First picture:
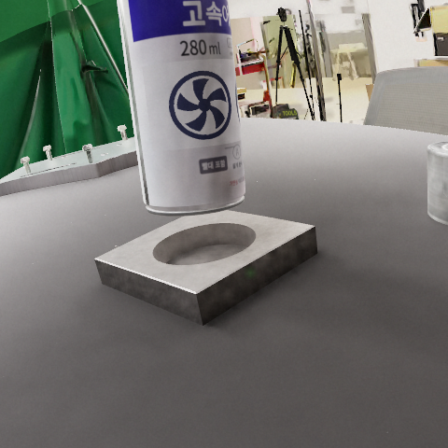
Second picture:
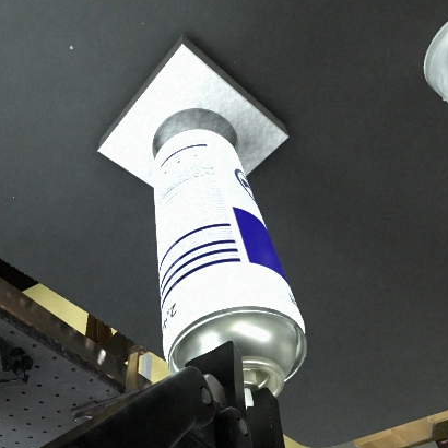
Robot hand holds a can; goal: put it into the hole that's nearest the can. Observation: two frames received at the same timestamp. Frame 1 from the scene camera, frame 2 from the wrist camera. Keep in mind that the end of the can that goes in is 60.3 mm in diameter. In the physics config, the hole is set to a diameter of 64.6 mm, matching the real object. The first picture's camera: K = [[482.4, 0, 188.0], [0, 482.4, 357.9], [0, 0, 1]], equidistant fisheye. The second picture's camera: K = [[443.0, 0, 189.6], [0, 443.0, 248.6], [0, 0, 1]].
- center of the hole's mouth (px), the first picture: (203, 242)
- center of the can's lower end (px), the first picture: (195, 204)
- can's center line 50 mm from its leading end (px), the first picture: (186, 121)
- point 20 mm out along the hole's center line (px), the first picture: (197, 211)
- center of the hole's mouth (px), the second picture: (195, 149)
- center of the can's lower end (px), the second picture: (195, 167)
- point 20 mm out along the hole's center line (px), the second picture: (196, 163)
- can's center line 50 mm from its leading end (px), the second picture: (204, 205)
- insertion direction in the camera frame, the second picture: [-0.01, -0.68, 0.73]
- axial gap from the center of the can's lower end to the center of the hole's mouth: 25.1 mm
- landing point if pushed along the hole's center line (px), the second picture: (194, 149)
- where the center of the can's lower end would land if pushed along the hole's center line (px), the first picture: (203, 242)
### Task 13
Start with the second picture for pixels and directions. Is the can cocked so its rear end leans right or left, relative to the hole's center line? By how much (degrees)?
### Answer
right, 5 degrees
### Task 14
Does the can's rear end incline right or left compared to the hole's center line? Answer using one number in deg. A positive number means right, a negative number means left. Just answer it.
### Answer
5
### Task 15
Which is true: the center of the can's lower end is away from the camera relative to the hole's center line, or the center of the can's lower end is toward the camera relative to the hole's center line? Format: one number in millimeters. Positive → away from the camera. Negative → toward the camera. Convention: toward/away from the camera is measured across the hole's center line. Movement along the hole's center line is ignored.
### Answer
0.1
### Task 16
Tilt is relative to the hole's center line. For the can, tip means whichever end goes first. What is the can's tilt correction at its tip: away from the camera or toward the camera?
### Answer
The tip needs 5° toward the camera.
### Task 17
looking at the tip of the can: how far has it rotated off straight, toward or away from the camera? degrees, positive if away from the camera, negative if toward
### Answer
+5°
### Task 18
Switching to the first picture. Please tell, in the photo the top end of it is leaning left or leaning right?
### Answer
right
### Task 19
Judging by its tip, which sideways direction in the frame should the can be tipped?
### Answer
Right
